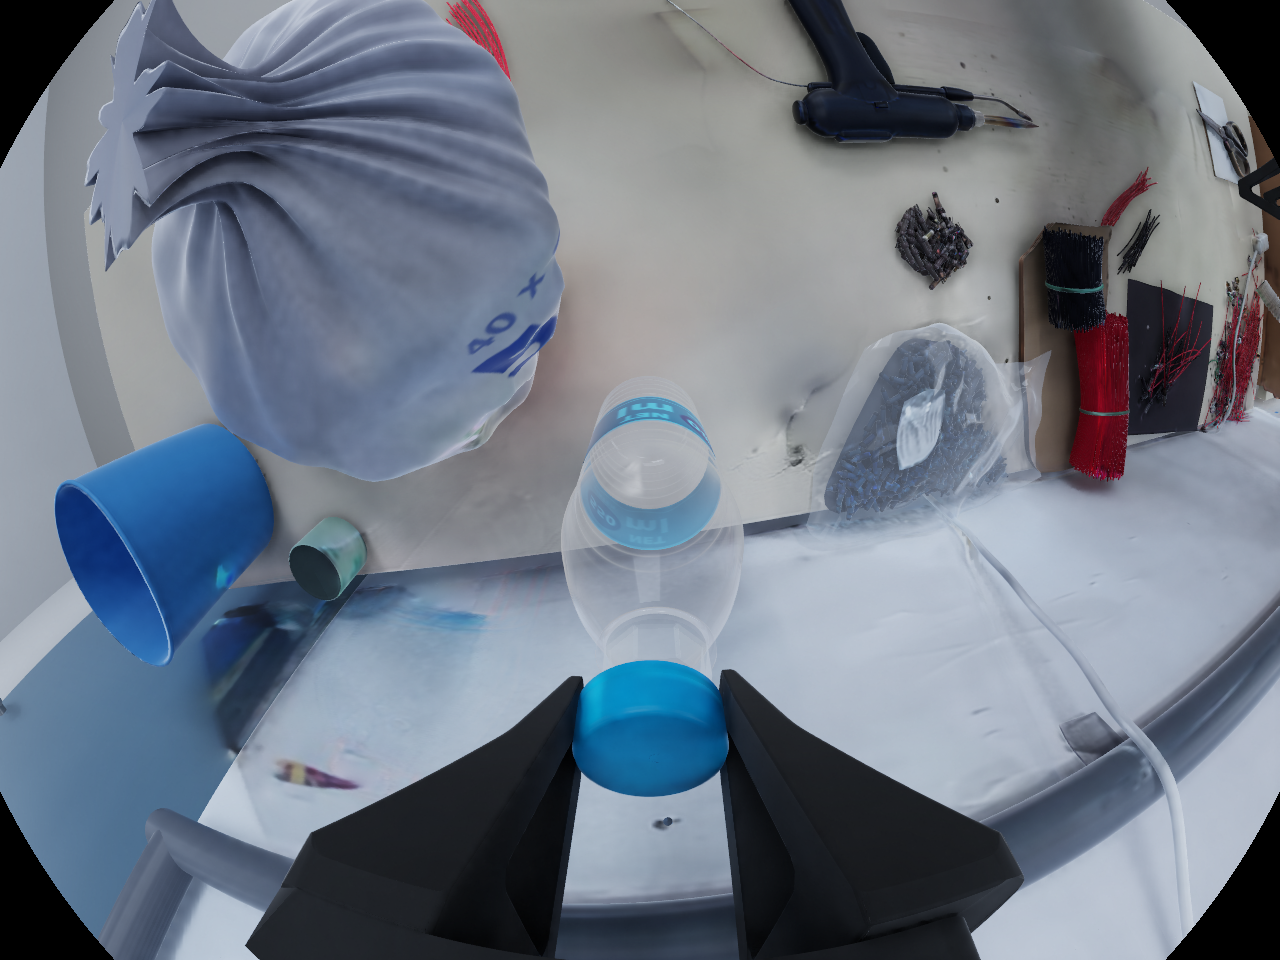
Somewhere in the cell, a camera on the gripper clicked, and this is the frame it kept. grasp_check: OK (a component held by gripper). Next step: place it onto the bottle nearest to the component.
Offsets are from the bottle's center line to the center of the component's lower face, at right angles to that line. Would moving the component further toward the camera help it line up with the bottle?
No
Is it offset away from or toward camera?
Toward
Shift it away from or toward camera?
Away
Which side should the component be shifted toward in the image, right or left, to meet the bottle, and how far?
Right, 2 mm
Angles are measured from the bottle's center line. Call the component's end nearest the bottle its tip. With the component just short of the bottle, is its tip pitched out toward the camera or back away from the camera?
Back away from the camera
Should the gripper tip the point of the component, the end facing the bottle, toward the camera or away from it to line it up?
Toward the camera
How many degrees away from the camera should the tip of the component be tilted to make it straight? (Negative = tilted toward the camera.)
-2°
